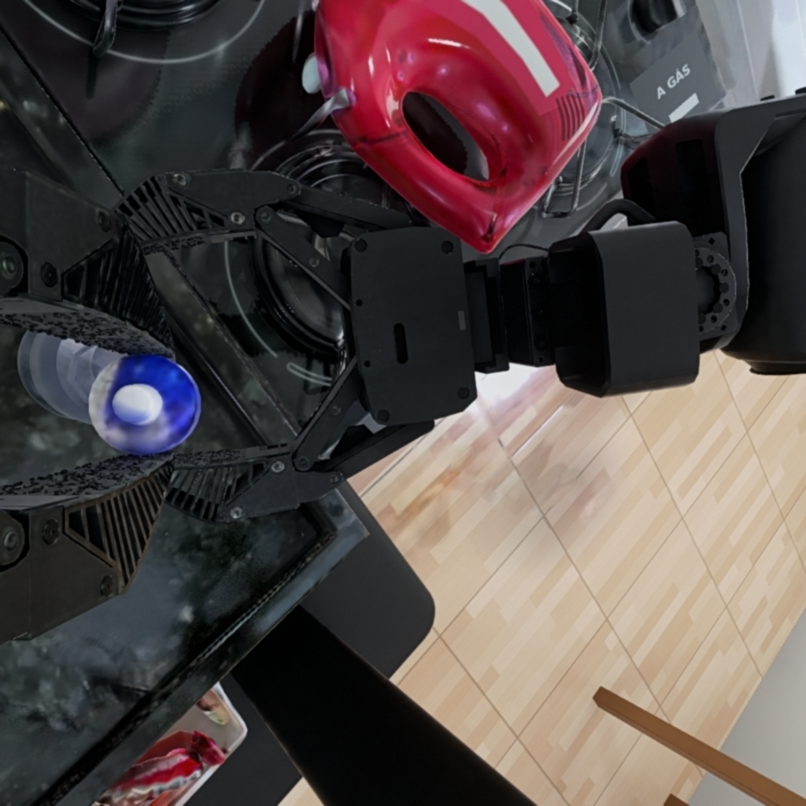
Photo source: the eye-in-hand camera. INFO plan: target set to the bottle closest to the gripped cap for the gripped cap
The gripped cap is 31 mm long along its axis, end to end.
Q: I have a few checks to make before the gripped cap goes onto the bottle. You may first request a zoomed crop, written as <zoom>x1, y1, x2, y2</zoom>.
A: <zoom>10, 300, 250, 540</zoom>
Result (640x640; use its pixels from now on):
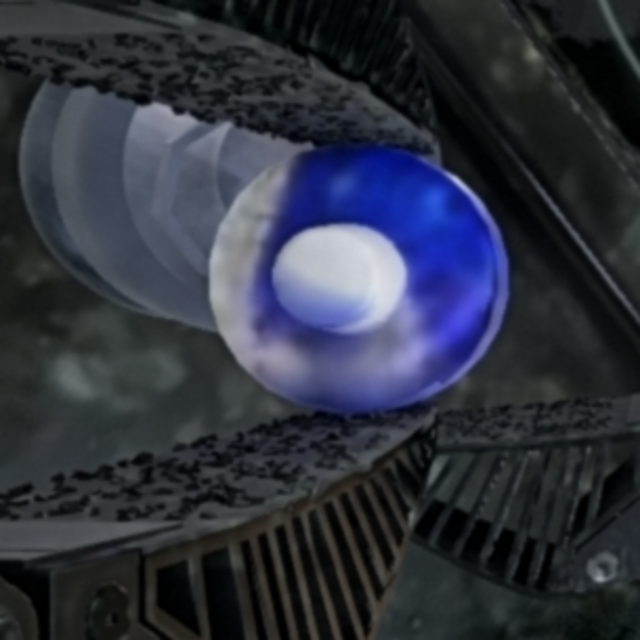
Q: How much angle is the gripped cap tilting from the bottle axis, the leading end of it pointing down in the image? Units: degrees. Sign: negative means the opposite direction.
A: 5
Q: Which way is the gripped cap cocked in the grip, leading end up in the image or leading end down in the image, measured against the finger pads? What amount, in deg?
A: 0°
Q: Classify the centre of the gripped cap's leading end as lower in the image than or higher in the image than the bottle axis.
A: lower
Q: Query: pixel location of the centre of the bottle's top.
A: (262, 195)
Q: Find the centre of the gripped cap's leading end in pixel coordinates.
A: (376, 279)
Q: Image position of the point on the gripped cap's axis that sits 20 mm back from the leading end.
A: (345, 277)
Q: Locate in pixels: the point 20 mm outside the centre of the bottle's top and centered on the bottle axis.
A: (285, 198)
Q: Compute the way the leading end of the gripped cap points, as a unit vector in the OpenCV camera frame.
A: [-0.21, 0.01, 0.98]
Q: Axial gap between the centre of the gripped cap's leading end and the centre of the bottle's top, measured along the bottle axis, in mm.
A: Unclear from nearly end-on: roughly 28 to 54 mm. A look from the side would help.
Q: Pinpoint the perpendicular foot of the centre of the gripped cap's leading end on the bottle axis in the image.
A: (301, 201)
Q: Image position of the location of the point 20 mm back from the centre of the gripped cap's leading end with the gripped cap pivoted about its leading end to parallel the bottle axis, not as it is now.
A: (412, 291)
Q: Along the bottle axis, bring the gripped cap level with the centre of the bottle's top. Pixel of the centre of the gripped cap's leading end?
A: (329, 264)
